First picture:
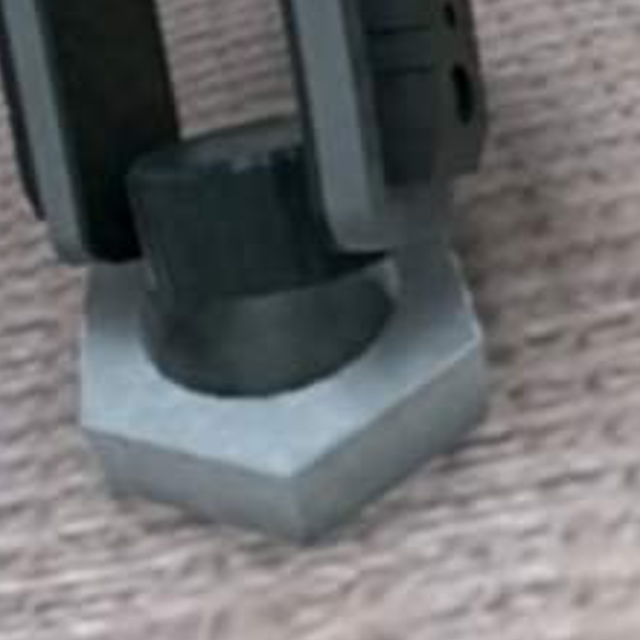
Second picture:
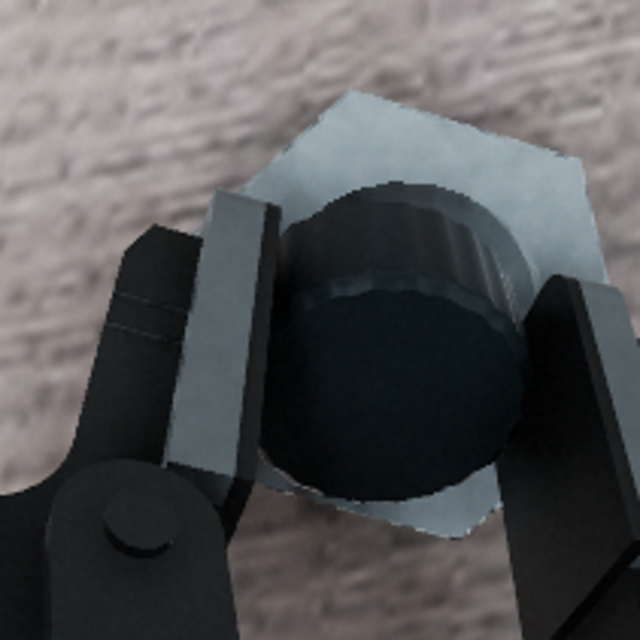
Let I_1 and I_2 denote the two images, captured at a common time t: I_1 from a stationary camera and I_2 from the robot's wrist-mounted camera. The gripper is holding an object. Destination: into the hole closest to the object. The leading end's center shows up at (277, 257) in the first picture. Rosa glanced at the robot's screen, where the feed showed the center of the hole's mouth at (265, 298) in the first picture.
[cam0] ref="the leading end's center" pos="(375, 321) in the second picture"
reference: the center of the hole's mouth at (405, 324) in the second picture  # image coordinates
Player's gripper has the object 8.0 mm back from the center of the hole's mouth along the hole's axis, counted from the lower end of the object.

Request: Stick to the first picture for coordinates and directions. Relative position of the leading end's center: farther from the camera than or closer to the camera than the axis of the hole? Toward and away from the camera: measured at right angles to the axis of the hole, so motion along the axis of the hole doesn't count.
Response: closer
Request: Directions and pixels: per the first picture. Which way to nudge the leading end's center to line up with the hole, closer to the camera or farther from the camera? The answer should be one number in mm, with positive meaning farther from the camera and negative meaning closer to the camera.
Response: 3
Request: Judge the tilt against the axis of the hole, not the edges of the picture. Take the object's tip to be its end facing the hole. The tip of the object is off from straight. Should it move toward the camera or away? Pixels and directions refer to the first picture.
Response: away
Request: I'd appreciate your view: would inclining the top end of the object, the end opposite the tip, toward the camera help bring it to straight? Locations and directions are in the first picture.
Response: Yes
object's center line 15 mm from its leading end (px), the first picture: (249, 138)
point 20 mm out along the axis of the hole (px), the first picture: (225, 175)
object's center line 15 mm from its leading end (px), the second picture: (385, 403)
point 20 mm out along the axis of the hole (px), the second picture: (412, 355)
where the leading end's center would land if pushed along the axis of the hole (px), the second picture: (374, 311)
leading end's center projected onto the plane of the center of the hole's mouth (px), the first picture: (291, 305)
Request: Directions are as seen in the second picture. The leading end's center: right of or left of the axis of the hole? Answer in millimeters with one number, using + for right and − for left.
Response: -4
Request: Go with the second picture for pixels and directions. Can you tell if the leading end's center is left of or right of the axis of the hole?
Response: left
